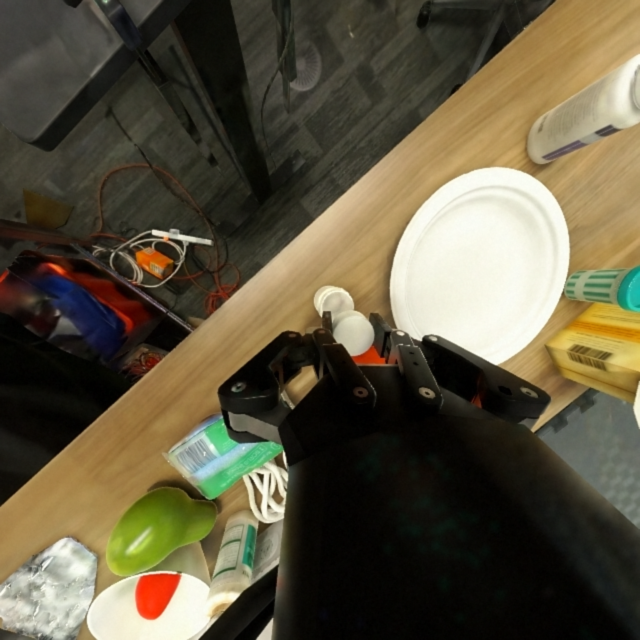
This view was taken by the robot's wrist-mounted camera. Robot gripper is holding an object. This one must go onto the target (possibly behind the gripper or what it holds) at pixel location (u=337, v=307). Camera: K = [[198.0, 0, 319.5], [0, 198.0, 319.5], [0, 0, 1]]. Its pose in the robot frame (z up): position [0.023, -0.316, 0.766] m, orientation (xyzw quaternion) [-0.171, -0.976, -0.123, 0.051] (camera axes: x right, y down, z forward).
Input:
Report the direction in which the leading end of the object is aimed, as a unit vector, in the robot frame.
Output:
[-0.13, -0.01, -0.99]
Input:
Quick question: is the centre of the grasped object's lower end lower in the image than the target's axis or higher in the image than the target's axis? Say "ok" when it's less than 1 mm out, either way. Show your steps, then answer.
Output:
Leading end at (349, 328), target at (337, 307)
Gap along the axis ≈ 9.7 mm
Pushed straight on, it lands at (346, 325)
Its miss has a component of 18.8 px down in the image
Scale that way ≈ 1.1 px/mm
Offset = 18.8 / 1.1 = 17.1 mm
Final answer: Lower
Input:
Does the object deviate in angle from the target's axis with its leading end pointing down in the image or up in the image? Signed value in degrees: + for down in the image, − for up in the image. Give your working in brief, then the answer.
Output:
Leading end at (349, 328)
20 mm back along its center line: (353, 337)
If it were straight, that would be at (357, 335)
The difference has a component of 1.4 px down in the image
At about 1.26 px/mm, that's 1.4 / 1.26 = 1.1 mm
Its tail end leans asin(1.1 / 20) = 3° that way, so its leading end points up in the image
Final answer: -3
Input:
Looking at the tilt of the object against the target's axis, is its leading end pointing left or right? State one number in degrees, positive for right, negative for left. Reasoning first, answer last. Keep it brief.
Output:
Leading end at (349, 328)
20 mm back along its center line: (353, 337)
If it were straight, that would be at (357, 335)
The difference has a component of 3.1 px left
At about 1.27 px/mm, that's 3.1 / 1.27 = 2.4 mm
Its tail end leans asin(2.4 / 20) = 7° that way, so its leading end points right
Final answer: 7
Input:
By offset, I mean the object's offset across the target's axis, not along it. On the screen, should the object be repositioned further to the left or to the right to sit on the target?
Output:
It should be repositioned further to the left.
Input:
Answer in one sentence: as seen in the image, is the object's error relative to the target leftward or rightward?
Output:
Its error is rightward.
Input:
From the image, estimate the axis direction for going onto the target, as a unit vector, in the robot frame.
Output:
[0.00, 0.00, -1.00]
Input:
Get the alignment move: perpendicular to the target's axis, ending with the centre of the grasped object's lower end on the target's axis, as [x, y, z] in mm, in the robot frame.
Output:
[2.5, -19.0, 0.0]
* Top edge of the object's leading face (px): (350, 310)
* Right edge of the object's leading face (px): (368, 328)
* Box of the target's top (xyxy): [321, 290, 353, 323]
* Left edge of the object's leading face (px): (330, 328)
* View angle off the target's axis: 16 degrees
